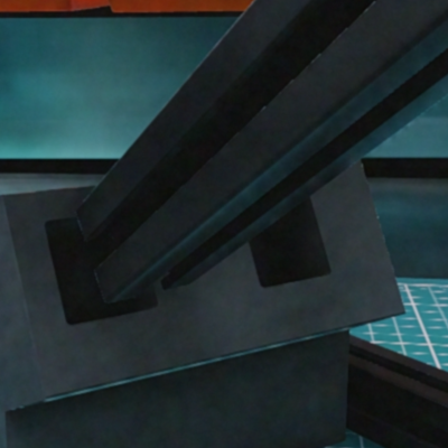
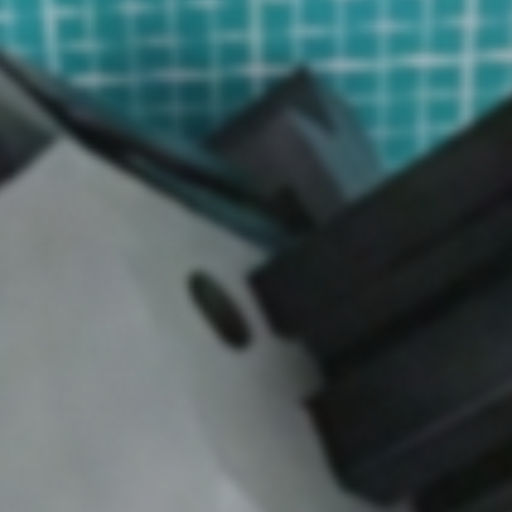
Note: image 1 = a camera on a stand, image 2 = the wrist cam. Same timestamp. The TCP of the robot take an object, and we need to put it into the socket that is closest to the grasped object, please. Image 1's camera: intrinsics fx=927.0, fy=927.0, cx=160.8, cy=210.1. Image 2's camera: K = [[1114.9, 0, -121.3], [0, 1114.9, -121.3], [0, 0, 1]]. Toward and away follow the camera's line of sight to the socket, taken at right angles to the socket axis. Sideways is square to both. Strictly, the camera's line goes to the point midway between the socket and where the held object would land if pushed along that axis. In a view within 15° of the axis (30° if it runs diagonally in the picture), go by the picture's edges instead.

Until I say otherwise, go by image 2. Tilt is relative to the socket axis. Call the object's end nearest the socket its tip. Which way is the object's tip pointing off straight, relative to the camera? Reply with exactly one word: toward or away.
away
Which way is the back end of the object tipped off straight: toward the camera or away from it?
The back end is tipped toward the camera.
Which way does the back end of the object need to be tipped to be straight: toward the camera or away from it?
The back end needs to be tipped away from the camera.
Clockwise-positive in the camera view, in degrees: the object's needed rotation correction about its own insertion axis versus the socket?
2°
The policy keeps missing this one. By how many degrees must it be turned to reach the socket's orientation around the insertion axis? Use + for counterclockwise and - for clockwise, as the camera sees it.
-2°
